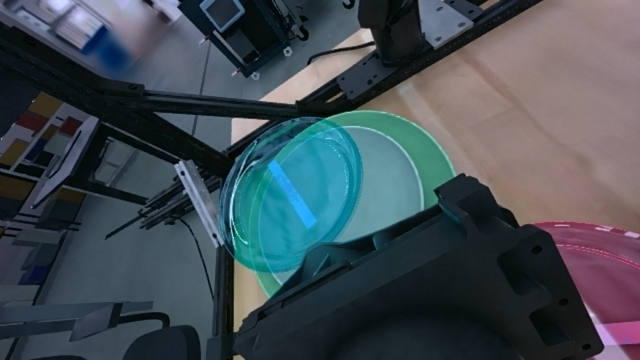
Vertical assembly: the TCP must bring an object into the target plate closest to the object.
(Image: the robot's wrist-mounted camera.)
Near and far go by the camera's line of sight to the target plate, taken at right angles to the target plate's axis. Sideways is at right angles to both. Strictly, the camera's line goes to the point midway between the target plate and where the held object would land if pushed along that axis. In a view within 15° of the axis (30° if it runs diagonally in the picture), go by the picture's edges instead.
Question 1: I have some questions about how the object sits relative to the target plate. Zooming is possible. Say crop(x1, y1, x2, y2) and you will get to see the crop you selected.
crop(210, 0, 570, 360)
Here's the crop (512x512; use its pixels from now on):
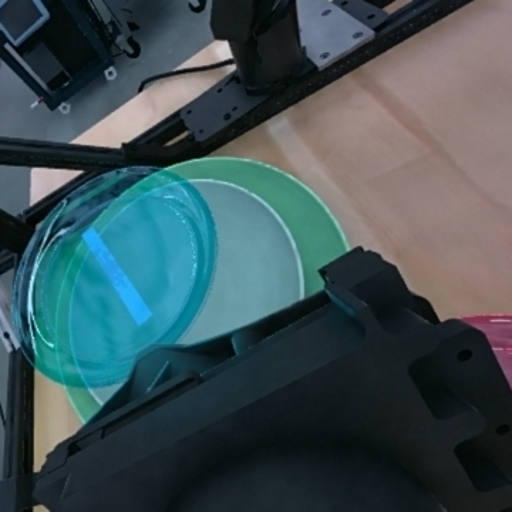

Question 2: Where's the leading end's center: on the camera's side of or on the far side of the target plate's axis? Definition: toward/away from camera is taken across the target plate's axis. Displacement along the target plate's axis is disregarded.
Far side

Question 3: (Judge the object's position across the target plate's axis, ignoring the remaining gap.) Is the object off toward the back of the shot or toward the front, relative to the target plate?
Toward the back

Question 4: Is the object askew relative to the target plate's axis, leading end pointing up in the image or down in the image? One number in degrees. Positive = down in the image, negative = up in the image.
3

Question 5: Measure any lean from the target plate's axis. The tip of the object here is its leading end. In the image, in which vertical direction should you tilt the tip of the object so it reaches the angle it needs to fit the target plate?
Up
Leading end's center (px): x=113, y=269
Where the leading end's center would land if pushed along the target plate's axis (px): x=143, y=287

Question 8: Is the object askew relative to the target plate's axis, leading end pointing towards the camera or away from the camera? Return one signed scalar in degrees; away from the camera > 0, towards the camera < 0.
3

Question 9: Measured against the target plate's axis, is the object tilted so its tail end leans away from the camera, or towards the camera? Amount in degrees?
Towards, 3 deg
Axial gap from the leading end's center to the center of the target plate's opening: 42.2 mm
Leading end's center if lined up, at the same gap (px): x=135, y=269
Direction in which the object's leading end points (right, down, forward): [0.41, 0.41, 0.81]
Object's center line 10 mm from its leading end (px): x=105, y=263
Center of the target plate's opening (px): x=163, y=288
